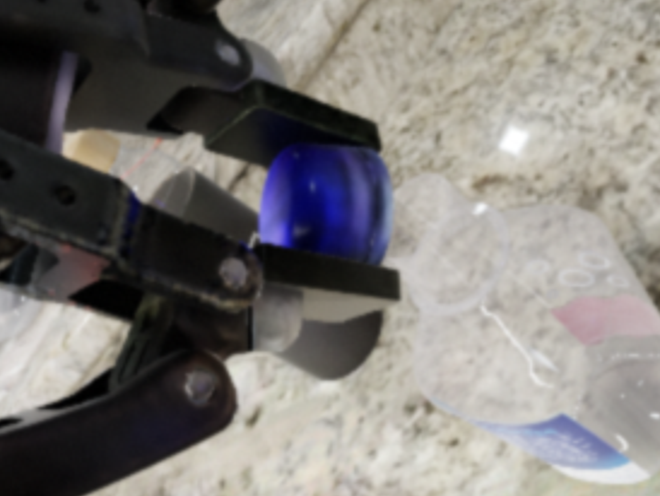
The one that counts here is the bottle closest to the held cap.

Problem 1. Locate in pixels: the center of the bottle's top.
x=409, y=217

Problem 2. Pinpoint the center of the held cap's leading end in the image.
x=360, y=216

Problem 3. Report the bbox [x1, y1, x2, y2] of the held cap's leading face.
[332, 148, 394, 284]

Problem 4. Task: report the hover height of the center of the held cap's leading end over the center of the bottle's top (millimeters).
12.8 mm

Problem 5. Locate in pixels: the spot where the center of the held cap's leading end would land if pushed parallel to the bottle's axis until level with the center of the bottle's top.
x=394, y=243

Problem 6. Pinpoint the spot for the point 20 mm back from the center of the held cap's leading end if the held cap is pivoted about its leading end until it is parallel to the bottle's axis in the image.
x=298, y=168

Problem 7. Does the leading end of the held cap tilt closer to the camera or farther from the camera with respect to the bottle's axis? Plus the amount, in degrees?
Closer, 2.0°

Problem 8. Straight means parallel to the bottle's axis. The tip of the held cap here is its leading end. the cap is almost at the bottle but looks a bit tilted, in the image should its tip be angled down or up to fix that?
its tip should be angled down.

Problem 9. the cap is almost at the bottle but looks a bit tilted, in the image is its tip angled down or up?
its tip is angled up.

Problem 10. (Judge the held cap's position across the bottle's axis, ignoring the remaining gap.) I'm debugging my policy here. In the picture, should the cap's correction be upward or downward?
Upward

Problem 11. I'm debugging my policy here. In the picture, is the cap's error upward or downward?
Downward
